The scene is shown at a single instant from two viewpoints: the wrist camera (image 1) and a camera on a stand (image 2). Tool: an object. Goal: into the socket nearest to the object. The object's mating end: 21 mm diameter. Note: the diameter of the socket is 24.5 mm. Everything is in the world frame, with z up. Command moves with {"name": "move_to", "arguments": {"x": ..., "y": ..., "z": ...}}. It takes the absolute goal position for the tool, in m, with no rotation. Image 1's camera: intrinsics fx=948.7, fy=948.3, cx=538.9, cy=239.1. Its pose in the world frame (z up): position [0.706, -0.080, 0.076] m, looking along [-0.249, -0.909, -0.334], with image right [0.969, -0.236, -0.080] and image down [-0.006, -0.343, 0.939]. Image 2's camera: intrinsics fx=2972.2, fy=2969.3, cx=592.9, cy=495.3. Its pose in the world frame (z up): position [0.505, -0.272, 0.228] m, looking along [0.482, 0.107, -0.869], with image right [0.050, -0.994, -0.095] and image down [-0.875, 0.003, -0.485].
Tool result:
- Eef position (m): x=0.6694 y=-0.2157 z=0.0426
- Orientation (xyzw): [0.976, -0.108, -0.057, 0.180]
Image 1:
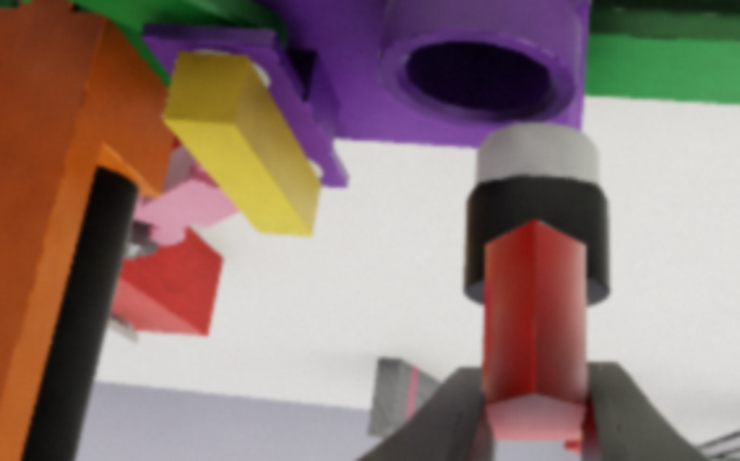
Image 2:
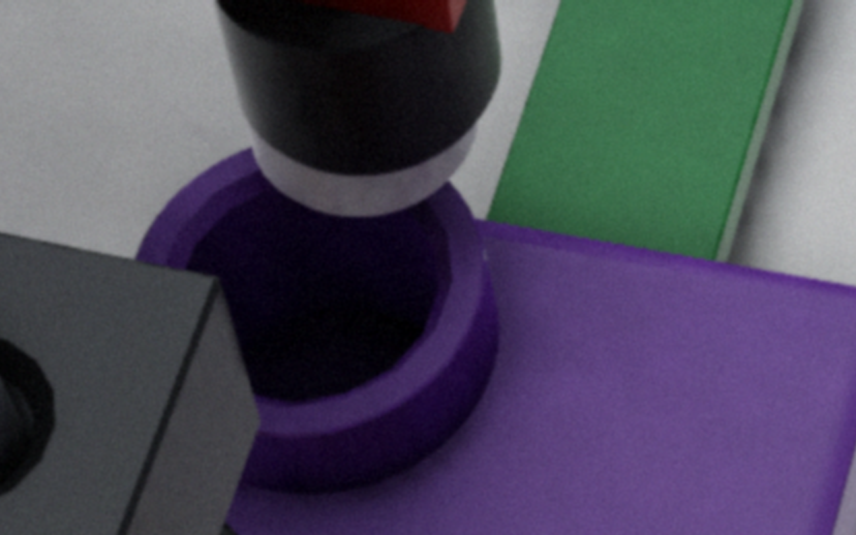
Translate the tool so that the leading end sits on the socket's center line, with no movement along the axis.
{"name": "move_to", "arguments": {"x": 0.6596, "y": -0.2093, "z": 0.0426}}
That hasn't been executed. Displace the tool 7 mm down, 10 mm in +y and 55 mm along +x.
{"name": "move_to", "arguments": {"x": 0.7244, "y": -0.2057, "z": 0.0356}}
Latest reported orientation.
[0.976, -0.108, -0.057, 0.180]
